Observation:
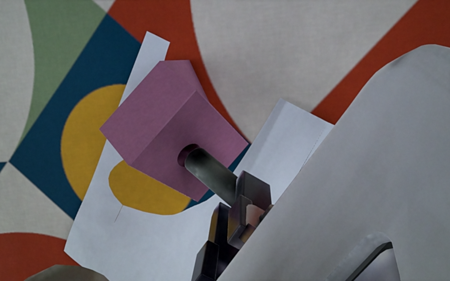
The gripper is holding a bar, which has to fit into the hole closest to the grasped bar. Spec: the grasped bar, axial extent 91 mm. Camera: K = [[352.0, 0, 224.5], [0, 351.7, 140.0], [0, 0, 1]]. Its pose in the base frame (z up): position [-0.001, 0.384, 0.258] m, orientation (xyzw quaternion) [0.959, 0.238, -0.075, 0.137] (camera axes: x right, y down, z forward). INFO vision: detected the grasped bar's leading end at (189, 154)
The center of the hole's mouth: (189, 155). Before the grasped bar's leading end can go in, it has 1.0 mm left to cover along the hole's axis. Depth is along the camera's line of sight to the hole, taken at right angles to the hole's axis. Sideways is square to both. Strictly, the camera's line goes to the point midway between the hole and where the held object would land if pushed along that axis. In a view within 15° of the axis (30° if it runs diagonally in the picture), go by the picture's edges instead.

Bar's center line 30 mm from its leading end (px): (228, 186)
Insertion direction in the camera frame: [-0.62, -0.52, 0.59]
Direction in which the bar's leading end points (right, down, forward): [-0.75, -0.60, 0.27]
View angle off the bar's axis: 72°
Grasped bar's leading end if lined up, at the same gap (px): (190, 156)
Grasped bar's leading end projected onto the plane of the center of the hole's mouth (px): (188, 153)
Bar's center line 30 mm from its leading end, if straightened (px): (220, 184)
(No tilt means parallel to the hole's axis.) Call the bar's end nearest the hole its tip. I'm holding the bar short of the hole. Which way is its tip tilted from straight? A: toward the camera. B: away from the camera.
A
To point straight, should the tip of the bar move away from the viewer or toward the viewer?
away
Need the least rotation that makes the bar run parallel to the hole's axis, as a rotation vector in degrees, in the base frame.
[-3, -20, 5]
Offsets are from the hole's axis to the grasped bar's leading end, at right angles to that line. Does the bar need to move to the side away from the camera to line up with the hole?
Yes
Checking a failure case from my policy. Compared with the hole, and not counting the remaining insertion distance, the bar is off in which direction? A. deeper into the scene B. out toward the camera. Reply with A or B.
B
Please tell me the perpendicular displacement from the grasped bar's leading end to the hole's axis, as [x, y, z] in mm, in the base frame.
[0.6, -1.5, -1.0]
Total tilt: 21°
